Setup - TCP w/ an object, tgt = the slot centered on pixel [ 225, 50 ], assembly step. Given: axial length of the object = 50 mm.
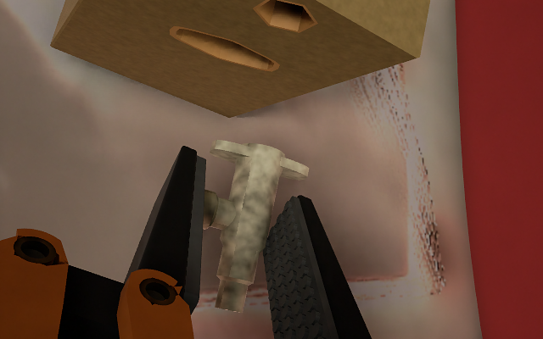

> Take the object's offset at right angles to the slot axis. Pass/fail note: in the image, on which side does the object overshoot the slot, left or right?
Right
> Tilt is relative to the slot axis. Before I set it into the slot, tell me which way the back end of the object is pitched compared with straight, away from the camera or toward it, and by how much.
Toward the camera by 4°
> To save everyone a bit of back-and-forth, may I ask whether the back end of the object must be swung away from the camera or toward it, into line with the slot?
Away
